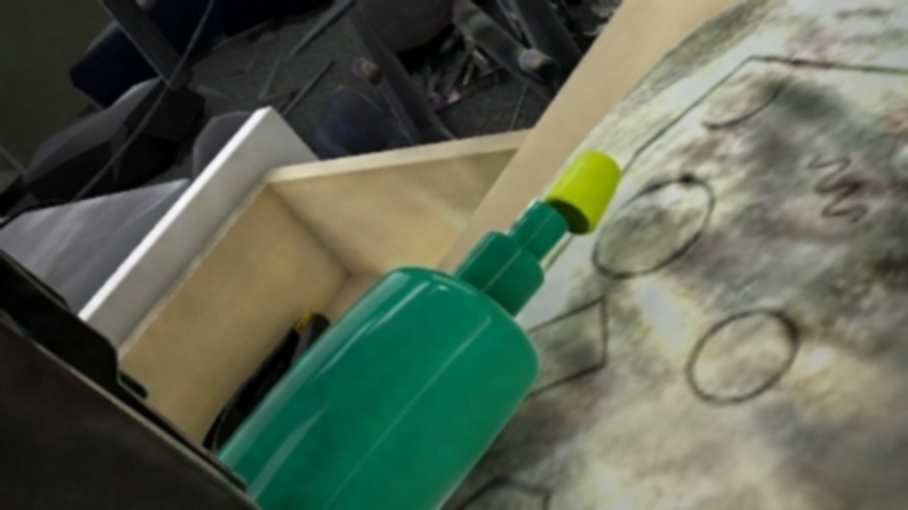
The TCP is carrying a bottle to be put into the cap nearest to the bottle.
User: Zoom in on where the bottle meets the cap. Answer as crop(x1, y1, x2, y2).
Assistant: crop(440, 120, 620, 300)
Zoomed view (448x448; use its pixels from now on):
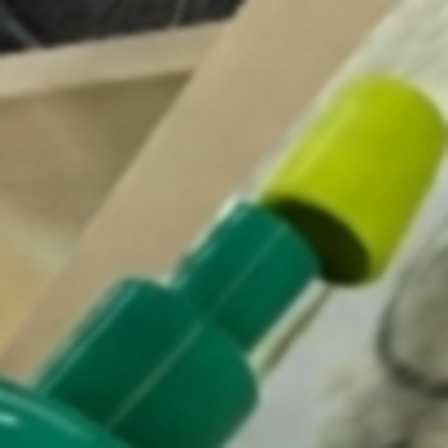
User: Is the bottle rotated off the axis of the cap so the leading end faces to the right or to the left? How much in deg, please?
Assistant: Right, 7.5 degrees
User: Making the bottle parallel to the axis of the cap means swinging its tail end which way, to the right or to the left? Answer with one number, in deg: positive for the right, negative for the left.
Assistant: 7.5
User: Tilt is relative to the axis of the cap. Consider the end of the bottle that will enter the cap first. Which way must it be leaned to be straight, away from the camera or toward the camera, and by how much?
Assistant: Away from the camera, 9.8°
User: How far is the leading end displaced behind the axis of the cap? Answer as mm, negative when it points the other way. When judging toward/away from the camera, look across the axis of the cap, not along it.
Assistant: -0.7
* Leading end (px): (276, 240)
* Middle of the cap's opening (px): (316, 242)
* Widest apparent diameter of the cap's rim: 120 px
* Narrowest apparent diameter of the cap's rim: 62 px
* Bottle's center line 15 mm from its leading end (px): (159, 377)
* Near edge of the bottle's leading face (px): (286, 222)
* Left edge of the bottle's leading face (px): (235, 205)
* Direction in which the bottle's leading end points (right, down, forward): [0.64, -0.72, 0.27]
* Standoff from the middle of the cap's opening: 2.2 mm
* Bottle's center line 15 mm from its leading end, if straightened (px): (185, 381)
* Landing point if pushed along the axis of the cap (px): (289, 220)
